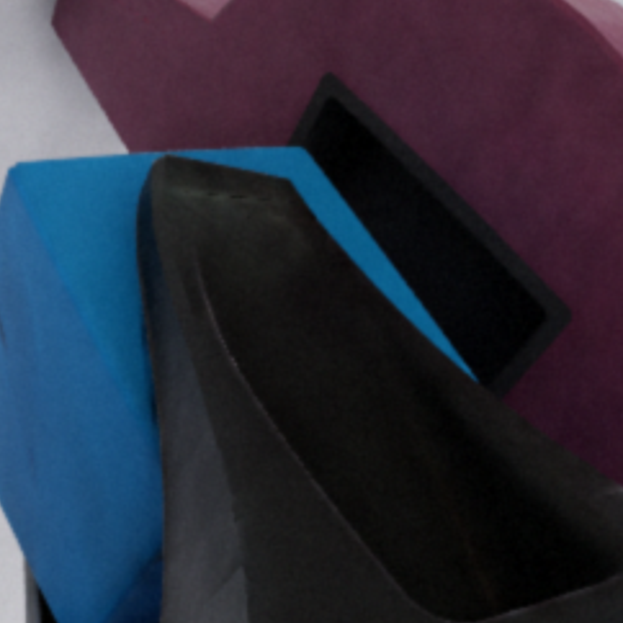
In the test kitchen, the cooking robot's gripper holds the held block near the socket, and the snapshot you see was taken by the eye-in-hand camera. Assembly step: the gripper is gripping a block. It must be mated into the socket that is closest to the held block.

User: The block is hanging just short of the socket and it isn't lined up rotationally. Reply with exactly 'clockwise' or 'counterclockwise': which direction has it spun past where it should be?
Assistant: clockwise
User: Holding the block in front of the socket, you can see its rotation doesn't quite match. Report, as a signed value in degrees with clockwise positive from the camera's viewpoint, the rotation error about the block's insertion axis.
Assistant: +4 degrees
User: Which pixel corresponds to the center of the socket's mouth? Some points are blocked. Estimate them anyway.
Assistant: [356, 310]
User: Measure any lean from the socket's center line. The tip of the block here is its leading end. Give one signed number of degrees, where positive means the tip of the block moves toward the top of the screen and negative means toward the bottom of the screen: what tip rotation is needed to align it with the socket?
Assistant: 4
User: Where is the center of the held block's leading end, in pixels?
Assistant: [312, 358]
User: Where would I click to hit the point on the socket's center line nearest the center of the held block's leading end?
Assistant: [311, 324]
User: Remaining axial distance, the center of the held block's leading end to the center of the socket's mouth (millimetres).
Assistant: 11.3 mm
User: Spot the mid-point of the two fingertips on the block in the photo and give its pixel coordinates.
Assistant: [151, 331]
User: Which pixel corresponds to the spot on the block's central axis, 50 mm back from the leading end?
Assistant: [35, 433]
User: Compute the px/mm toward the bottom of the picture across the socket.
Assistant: 5.8
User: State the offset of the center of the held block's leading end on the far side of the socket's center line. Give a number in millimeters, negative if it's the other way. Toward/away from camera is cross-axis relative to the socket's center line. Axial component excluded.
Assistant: +2.3
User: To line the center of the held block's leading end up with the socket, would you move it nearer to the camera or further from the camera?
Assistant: nearer
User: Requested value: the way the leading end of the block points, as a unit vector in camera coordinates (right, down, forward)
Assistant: [0.69, -0.21, 0.69]
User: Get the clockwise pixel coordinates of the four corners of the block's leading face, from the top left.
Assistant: [304, 142], [490, 391], [321, 550], [188, 335]
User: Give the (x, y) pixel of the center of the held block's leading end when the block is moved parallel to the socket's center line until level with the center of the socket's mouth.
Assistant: [357, 342]
